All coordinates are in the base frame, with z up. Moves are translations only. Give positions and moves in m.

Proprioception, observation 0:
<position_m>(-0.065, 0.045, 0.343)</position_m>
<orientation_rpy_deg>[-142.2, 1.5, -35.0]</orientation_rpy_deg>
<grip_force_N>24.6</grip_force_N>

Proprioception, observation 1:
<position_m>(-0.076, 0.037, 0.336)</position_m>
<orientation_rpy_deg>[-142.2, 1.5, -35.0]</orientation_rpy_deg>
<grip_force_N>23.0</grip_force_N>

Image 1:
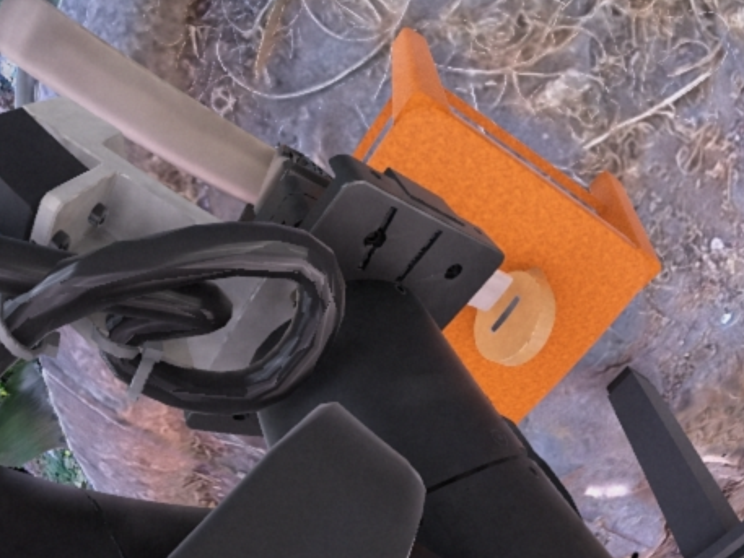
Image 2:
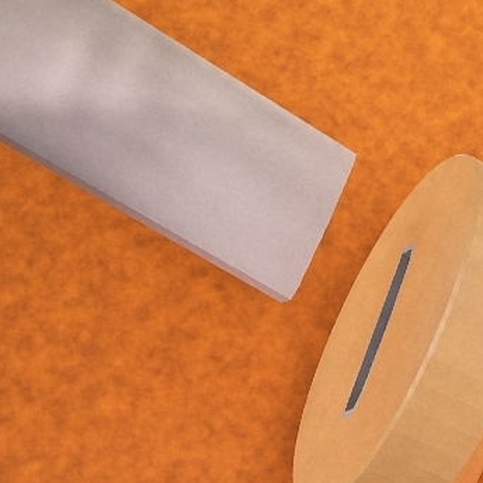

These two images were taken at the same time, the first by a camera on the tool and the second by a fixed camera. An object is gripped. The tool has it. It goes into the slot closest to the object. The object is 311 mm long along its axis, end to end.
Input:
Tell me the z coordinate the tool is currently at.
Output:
0.336 m

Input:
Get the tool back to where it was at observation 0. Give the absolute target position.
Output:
(-0.065, 0.045, 0.343)

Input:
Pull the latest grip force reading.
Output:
23.0 N
